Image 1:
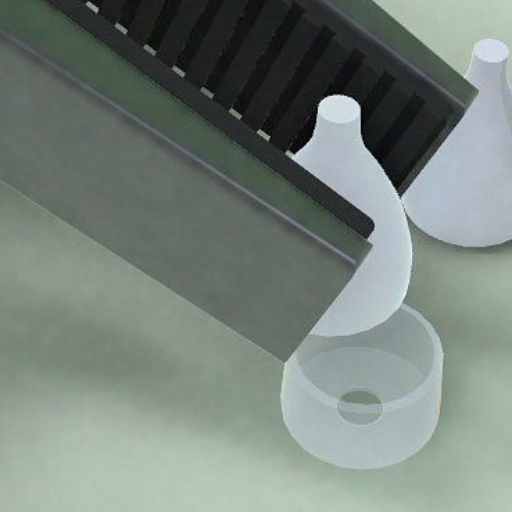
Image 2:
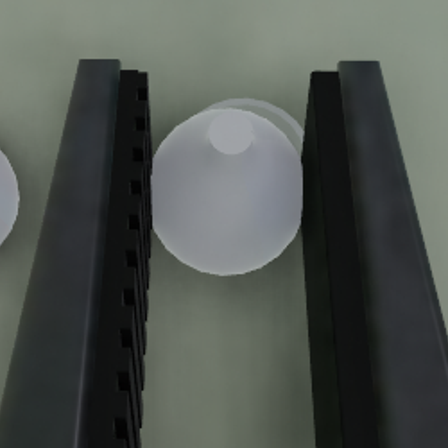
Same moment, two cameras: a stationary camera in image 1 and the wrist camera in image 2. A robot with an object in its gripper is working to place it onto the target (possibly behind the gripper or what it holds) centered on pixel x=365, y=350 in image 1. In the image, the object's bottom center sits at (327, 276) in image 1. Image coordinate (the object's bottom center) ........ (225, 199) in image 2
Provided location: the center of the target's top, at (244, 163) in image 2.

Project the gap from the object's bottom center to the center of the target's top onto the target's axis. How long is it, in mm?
6.9 mm

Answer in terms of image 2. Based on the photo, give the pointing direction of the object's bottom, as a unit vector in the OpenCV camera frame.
[-0.02, 0.32, 0.95]

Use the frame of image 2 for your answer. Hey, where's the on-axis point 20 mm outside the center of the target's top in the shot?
(254, 113)

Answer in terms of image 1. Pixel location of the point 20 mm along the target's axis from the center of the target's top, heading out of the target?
(375, 234)

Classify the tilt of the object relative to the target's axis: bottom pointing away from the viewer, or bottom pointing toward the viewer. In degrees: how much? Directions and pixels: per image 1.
Toward, 0.8°

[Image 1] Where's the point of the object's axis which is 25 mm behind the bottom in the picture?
(338, 117)

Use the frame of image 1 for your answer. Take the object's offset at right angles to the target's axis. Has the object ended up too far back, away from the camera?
Yes

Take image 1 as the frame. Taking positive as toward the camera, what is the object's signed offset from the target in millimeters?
-5.2 mm

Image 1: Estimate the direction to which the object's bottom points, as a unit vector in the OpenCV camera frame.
[-0.08, 0.60, 0.79]

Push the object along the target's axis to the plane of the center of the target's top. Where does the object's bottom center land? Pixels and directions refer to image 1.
(325, 314)

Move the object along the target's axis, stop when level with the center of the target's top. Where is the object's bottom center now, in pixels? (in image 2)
(223, 212)

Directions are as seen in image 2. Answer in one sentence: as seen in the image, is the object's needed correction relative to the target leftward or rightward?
Its needed correction is rightward.

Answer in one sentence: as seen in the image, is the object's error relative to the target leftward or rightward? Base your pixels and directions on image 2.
Its error is leftward.
